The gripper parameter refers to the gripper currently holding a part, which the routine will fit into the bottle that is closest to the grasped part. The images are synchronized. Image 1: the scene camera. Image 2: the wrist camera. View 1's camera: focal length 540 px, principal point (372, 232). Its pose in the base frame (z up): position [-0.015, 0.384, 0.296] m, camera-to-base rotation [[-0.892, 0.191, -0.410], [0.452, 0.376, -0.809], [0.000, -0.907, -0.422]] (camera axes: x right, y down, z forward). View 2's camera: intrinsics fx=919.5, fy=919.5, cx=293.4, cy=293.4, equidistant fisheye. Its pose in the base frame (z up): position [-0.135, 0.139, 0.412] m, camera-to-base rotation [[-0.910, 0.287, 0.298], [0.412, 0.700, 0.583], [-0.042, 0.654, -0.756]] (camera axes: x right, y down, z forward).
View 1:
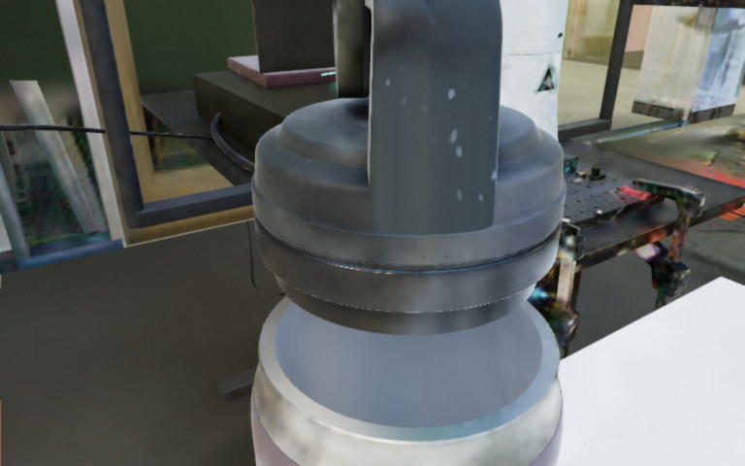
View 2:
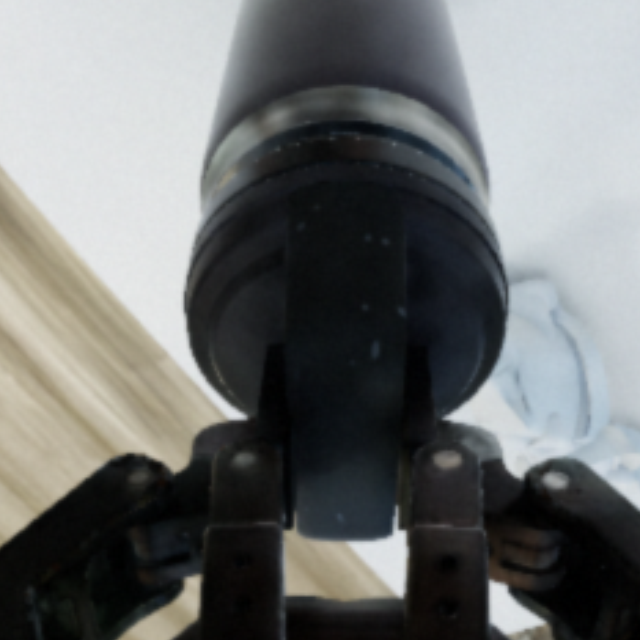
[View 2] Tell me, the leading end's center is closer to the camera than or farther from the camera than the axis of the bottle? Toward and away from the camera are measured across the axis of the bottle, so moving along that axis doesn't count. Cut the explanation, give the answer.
closer

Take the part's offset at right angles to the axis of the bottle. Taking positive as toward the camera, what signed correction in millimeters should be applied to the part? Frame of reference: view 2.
-9.8 mm

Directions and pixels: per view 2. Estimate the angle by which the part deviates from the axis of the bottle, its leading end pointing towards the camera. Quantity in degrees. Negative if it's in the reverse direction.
0

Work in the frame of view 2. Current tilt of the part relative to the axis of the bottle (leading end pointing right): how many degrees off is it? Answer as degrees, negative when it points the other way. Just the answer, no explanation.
0
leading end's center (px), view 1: (404, 259)
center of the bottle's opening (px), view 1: (406, 329)
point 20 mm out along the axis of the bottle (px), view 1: (408, 263)
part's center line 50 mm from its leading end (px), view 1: (408, 68)
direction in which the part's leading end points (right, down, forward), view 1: [0.00, 0.91, 0.42]
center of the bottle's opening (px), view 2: (345, 242)
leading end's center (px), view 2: (346, 250)
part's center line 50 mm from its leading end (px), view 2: (345, 394)
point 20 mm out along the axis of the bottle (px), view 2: (345, 289)
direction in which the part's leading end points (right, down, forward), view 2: [0.05, -0.65, 0.75]
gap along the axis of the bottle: 16.1 mm
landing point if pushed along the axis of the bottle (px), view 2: (346, 213)
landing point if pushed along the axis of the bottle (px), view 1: (402, 309)

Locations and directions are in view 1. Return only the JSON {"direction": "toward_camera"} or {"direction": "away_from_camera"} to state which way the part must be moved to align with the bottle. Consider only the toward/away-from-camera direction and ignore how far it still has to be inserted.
{"direction": "toward_camera"}

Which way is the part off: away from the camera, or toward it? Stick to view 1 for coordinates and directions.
away
